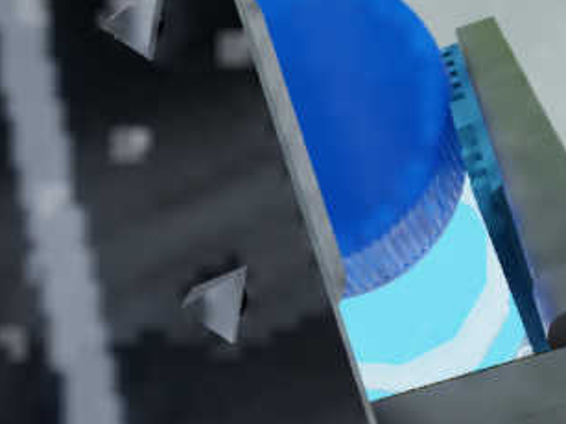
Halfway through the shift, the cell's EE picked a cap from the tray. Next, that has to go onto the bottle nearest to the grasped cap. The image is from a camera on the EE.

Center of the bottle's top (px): (377, 250)
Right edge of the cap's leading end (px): (468, 140)
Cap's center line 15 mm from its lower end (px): (297, 117)

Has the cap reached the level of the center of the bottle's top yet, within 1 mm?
No
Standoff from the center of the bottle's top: 20.9 mm
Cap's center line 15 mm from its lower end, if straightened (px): (295, 118)
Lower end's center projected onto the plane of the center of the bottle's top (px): (355, 198)
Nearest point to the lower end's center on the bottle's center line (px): (346, 211)

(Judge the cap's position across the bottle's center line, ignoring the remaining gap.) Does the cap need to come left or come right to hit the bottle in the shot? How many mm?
Right, 2.8 mm

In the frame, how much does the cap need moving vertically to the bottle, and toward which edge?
8.3 mm, toward the bottom edge

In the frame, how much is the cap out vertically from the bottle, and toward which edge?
8.3 mm, toward the top edge
